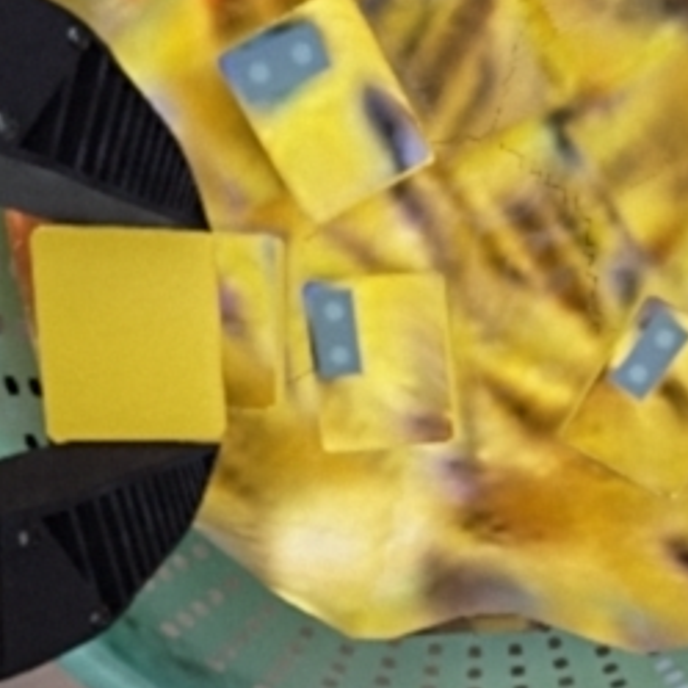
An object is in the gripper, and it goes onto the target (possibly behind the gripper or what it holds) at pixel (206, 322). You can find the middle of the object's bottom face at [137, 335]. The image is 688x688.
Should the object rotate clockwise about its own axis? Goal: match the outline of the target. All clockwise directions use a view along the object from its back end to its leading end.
yes
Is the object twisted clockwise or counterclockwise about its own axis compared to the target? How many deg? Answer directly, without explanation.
counterclockwise, 4°
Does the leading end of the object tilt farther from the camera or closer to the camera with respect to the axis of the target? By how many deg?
farther, 9°
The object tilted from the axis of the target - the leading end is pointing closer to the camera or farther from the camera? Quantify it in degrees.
farther, 9°
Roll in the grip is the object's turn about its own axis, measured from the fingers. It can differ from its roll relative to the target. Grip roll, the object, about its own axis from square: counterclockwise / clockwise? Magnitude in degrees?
counterclockwise, 2°
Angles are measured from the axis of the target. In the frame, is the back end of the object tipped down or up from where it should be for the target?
up
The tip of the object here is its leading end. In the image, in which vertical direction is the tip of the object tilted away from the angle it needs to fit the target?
Down
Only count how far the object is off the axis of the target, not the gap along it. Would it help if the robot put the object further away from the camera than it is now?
No
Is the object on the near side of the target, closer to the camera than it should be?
No
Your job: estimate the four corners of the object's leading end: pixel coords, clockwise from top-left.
[41, 230], [216, 231], [228, 434], [59, 438]
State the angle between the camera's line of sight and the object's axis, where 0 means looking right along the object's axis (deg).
16°
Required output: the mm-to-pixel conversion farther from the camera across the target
4.3
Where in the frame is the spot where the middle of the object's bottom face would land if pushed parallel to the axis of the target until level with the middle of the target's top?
[189, 319]
